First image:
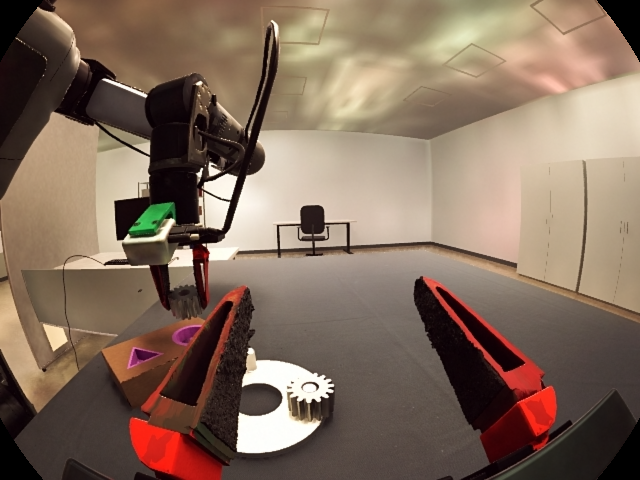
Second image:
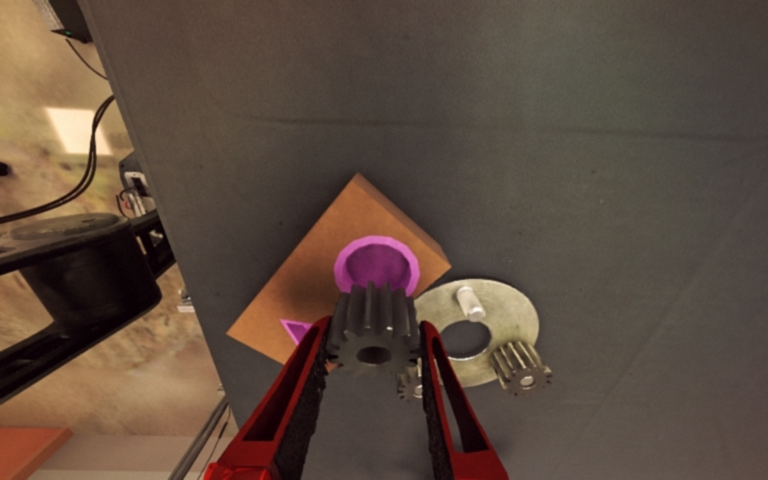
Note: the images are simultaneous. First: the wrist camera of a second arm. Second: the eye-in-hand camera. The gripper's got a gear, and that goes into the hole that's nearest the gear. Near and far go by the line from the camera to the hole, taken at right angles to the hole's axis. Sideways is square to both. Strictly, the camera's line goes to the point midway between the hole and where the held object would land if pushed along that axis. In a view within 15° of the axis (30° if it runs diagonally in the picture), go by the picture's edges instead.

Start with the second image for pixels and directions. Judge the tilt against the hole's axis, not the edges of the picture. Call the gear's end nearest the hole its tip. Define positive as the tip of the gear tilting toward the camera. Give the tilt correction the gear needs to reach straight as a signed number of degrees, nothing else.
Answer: -11
